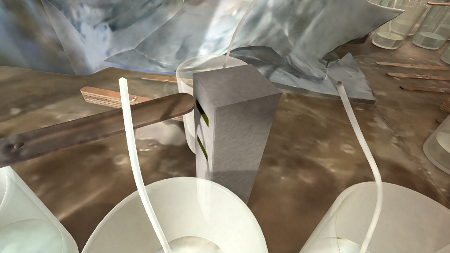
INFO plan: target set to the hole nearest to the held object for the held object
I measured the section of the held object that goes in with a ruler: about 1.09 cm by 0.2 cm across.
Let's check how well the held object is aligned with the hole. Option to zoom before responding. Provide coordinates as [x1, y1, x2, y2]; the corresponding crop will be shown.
[110, 40, 250, 180]
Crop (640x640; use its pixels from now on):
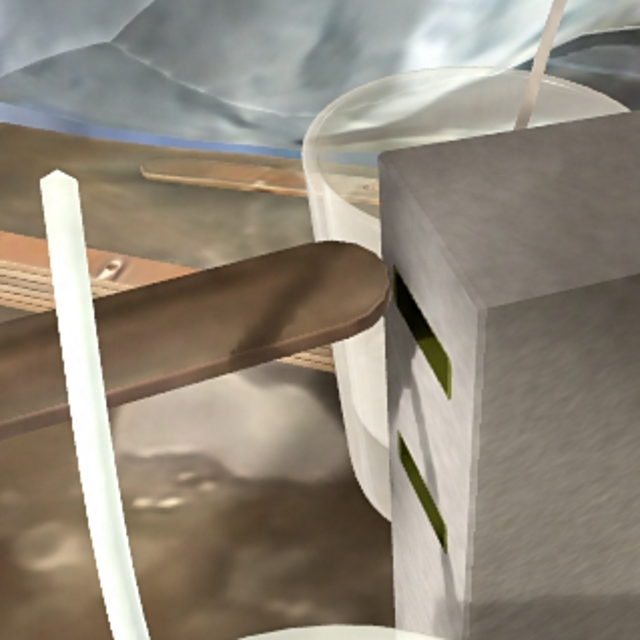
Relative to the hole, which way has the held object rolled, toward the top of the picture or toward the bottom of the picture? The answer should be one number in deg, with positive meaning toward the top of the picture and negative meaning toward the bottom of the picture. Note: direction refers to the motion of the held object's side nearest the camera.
-7
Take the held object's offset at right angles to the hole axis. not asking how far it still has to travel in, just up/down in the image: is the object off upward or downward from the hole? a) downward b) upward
b
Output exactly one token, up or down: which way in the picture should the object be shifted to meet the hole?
down
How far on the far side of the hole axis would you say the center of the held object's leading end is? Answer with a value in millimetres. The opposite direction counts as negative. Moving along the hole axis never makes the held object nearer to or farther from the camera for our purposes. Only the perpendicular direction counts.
1.0
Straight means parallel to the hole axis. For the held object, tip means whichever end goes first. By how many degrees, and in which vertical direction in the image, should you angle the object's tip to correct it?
3° down
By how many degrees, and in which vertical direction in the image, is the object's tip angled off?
3° up
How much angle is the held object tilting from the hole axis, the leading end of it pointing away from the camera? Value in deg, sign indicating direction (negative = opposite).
-3
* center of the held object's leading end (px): (388, 272)
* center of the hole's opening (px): (420, 330)
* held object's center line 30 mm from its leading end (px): (25, 371)
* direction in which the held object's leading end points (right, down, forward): [0.91, -0.30, 0.30]
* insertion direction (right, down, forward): [0.91, -0.24, 0.35]
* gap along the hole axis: 1.4 mm
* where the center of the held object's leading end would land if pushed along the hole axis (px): (403, 269)
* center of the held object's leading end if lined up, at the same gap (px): (405, 333)
